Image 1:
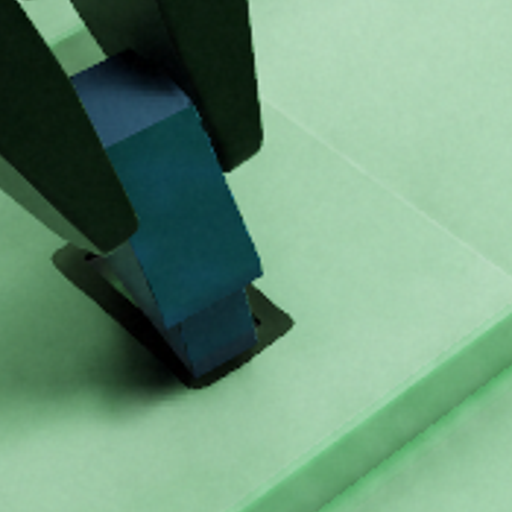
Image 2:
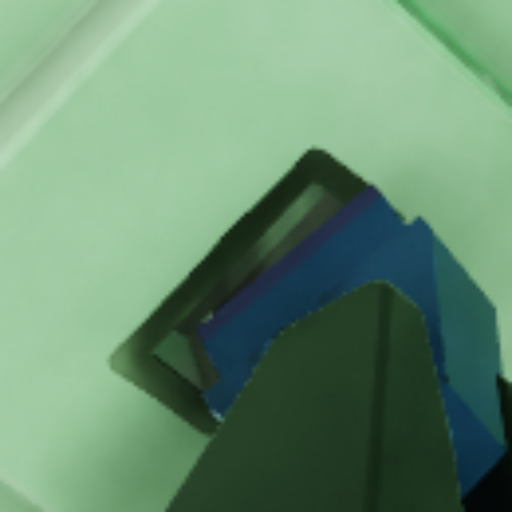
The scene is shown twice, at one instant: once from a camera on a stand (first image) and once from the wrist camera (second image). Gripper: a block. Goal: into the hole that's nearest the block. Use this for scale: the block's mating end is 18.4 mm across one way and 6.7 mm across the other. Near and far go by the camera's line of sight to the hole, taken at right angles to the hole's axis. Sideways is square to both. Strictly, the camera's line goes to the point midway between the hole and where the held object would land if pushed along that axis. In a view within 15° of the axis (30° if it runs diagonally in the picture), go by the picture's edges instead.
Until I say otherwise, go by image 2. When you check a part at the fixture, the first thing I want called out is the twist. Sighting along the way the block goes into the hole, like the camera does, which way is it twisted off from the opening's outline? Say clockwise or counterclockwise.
clockwise
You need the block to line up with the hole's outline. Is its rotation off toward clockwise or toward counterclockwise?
It's off toward clockwise.
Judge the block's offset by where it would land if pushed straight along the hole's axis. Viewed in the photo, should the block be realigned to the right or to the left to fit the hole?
Left
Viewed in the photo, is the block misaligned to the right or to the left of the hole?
Right
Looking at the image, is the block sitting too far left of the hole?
No
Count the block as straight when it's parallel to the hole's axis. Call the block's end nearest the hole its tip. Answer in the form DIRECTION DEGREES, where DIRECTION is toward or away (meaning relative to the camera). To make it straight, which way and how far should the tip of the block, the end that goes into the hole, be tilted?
away 4
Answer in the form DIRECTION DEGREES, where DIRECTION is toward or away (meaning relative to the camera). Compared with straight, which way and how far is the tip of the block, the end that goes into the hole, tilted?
toward 4
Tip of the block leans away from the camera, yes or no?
No
